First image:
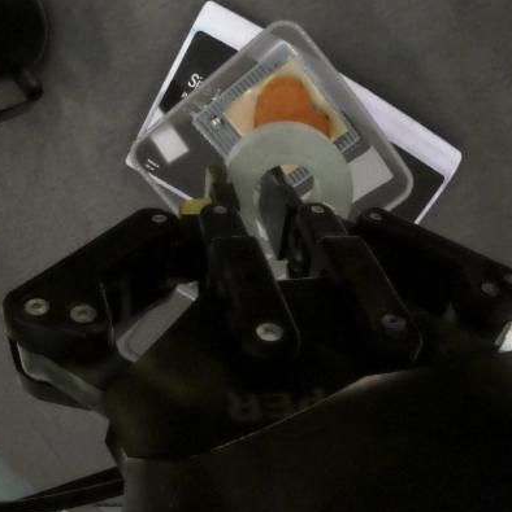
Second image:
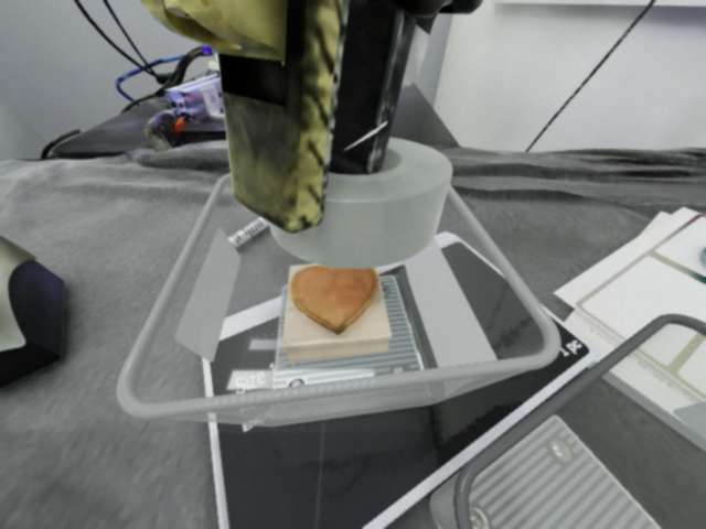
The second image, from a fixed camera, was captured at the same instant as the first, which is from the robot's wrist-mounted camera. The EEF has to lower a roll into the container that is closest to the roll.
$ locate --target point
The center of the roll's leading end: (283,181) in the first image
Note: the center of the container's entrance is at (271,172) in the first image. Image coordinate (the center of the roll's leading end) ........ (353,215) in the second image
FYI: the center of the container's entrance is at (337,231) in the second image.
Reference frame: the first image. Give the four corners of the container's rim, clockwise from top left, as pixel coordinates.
(126,153), (286,17), (415,187), (252,293)
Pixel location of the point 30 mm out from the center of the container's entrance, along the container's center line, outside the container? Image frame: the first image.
(267,200)
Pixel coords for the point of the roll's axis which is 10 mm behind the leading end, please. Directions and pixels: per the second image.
(353,187)
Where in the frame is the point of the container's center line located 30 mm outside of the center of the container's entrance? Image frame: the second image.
(331,137)
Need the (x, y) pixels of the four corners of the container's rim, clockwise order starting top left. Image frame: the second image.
(225,172), (428,159), (568,351), (109,410)
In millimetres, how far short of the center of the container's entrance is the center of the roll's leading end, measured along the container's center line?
4 mm
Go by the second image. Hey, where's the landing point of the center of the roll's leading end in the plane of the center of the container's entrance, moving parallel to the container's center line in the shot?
(353,225)
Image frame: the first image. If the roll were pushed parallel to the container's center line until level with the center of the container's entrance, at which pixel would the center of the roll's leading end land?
(283,178)
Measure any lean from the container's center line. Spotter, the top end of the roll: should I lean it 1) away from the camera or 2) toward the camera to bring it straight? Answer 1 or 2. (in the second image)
2
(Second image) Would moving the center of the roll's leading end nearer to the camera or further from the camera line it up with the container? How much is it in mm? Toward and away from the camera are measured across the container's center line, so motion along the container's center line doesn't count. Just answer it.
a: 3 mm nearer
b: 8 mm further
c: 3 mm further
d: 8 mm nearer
a
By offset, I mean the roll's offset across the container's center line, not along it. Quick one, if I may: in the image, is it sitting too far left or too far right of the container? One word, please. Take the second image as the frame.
right
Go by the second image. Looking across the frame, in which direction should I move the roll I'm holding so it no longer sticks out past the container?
To the left.
